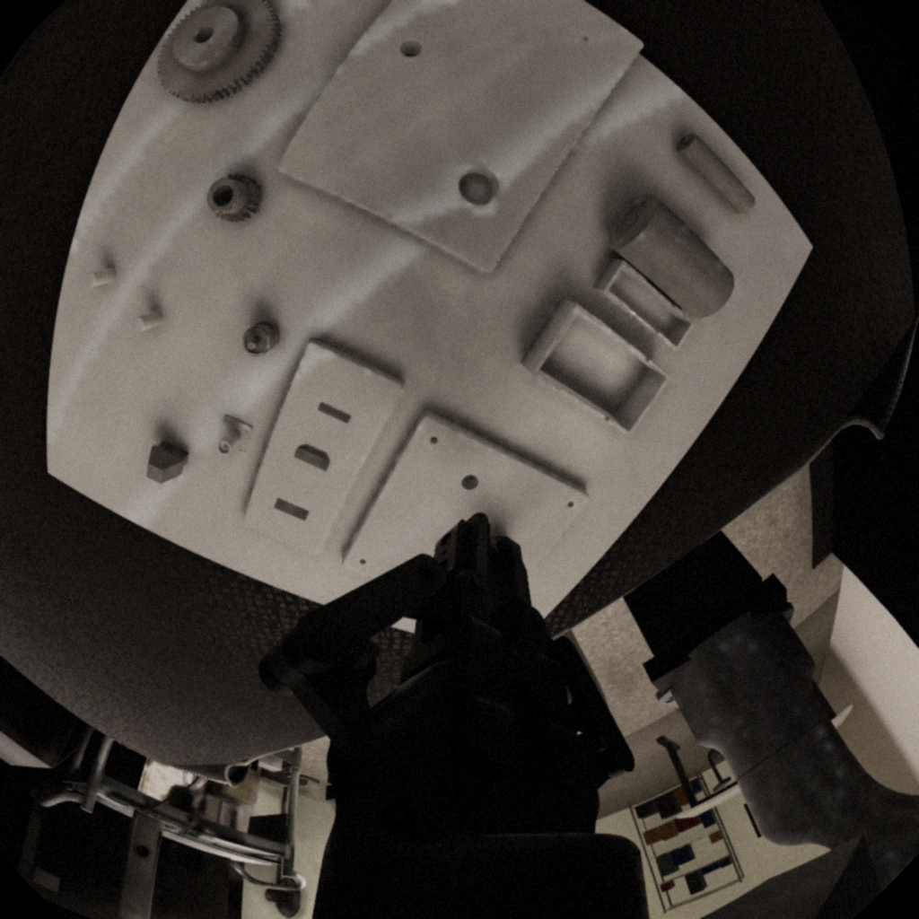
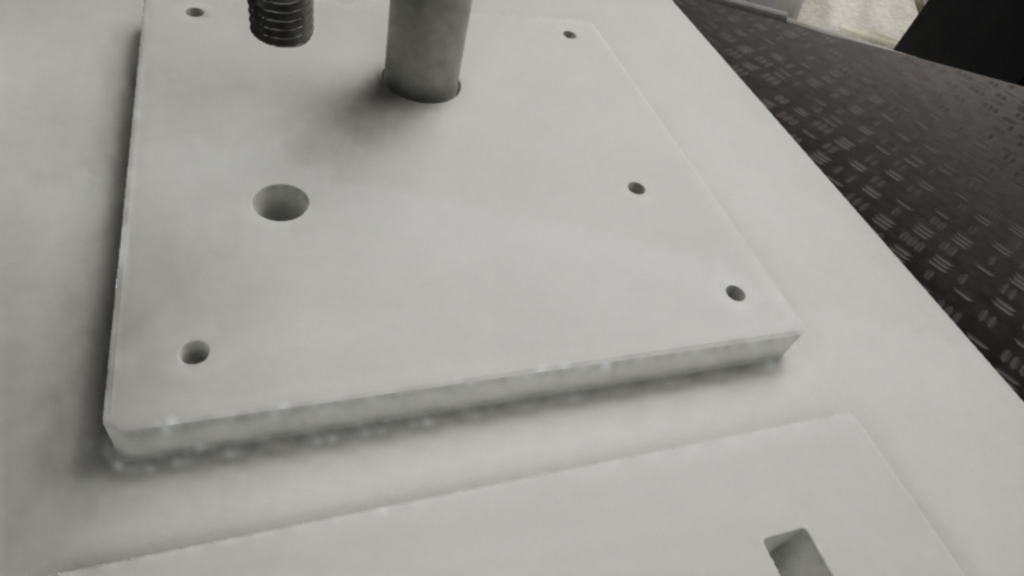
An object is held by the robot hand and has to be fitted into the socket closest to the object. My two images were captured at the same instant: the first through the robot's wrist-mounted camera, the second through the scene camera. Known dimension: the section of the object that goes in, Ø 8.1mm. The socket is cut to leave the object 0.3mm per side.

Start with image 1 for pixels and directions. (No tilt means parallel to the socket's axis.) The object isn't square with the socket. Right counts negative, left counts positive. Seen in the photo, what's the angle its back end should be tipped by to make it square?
-5°

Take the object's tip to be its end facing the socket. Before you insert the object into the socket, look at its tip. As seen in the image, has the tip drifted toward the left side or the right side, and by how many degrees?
The right side, 5 degrees

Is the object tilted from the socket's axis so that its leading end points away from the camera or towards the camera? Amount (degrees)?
5° away

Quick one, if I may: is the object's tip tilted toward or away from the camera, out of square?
Away

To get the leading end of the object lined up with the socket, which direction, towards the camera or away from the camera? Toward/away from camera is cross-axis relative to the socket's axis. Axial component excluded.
towards
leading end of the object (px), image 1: (479, 519)
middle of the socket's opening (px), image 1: (470, 482)
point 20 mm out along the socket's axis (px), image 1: (475, 503)
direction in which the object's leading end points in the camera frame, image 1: [0.00, -0.41, 0.91]
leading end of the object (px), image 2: (282, 31)
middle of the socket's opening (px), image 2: (280, 201)
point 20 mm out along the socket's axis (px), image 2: (273, 99)
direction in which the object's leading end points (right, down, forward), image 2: [-0.24, 0.54, 0.80]
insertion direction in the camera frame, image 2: [-0.22, 0.64, 0.73]
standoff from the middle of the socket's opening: 30 mm
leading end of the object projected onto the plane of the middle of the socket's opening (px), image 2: (291, 194)
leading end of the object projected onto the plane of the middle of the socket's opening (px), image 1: (470, 486)
